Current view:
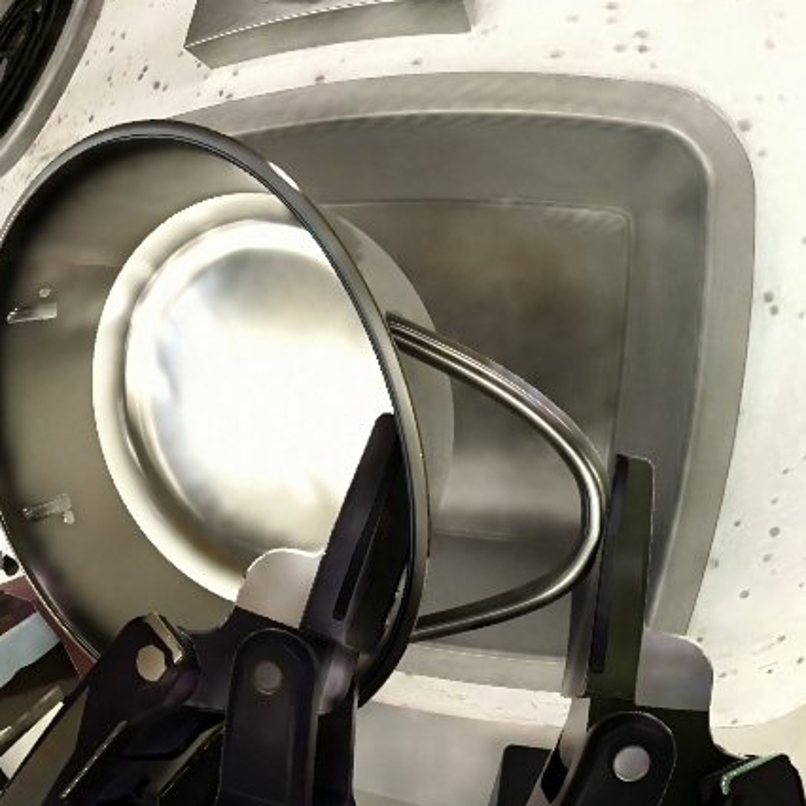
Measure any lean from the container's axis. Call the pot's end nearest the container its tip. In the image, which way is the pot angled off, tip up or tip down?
Tip up
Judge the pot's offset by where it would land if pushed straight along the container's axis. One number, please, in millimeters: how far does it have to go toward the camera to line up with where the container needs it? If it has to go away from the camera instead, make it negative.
+9 mm
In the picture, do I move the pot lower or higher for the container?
Move it higher in the picture.
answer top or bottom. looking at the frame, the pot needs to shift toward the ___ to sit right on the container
top
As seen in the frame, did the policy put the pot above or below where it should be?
Below
